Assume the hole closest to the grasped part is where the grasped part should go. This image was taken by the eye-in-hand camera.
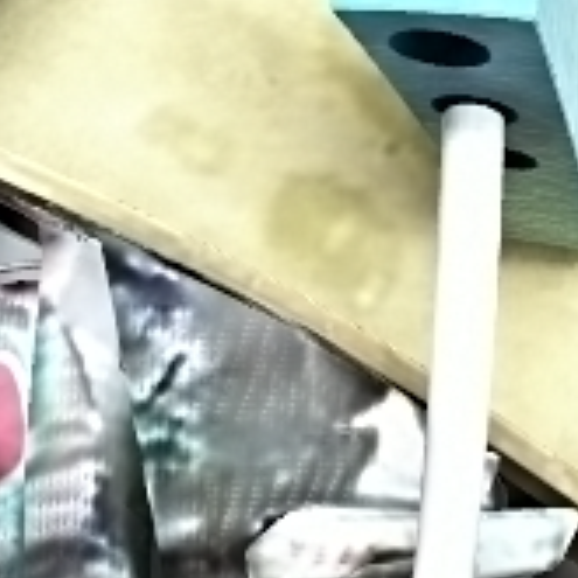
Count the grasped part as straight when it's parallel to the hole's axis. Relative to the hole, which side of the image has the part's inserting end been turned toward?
Left
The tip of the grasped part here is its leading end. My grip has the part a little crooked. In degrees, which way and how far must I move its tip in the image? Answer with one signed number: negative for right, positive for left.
-4°
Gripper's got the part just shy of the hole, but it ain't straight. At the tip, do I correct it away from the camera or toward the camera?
Toward
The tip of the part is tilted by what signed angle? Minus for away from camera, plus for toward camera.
-6°
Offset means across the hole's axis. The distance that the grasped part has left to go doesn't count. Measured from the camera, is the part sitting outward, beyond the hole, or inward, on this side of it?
Inward
